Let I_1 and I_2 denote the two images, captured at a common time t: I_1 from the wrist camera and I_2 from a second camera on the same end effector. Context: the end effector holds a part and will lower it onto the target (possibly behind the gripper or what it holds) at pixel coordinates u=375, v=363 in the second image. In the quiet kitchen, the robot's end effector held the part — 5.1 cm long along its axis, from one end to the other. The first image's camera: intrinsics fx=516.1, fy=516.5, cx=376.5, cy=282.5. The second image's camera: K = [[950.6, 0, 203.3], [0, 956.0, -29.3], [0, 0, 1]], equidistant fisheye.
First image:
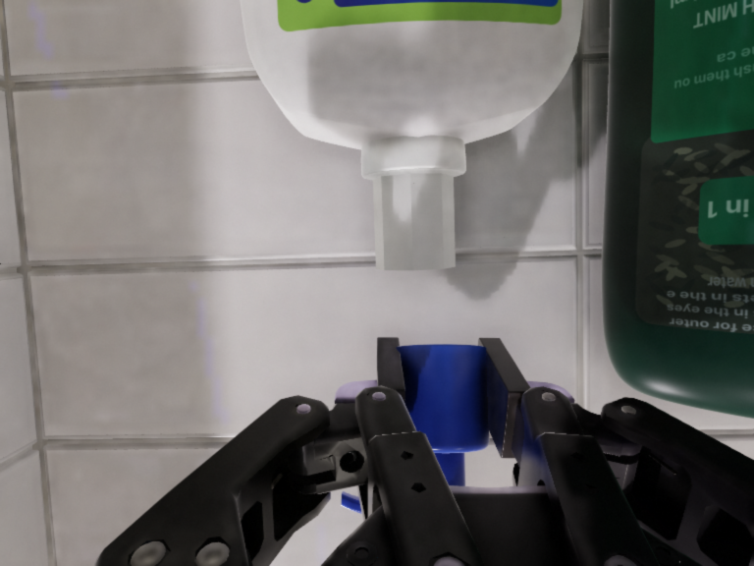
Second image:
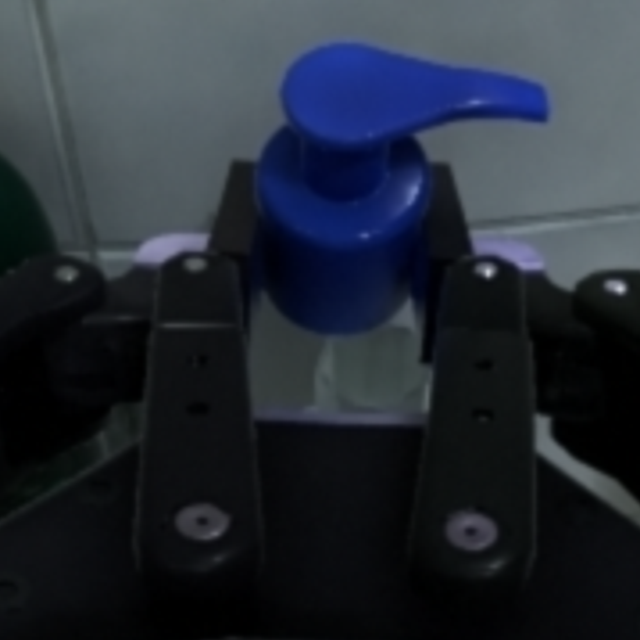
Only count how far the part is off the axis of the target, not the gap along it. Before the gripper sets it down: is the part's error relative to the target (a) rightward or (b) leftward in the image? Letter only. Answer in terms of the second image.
b

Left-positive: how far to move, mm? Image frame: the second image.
-7.4 mm

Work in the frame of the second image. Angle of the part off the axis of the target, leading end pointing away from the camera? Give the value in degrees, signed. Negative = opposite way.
16

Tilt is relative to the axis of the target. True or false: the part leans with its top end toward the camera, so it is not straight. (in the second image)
True

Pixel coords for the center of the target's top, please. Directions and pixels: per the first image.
(415, 268)

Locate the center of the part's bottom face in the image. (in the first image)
(439, 347)

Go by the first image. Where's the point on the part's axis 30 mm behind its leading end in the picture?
(441, 443)

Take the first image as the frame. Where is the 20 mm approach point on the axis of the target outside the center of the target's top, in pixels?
(417, 330)

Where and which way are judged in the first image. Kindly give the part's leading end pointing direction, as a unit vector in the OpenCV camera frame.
[0.00, -0.98, 0.19]

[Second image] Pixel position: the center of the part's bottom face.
(338, 266)

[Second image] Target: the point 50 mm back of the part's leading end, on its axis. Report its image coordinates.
(346, 93)

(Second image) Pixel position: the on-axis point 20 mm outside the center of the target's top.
(377, 295)

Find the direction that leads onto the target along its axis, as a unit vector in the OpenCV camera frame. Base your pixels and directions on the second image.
[0.09, 0.90, 0.42]

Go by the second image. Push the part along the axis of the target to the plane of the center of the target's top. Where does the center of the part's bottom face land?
(339, 357)

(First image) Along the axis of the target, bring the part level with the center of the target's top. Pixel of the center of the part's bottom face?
(437, 266)
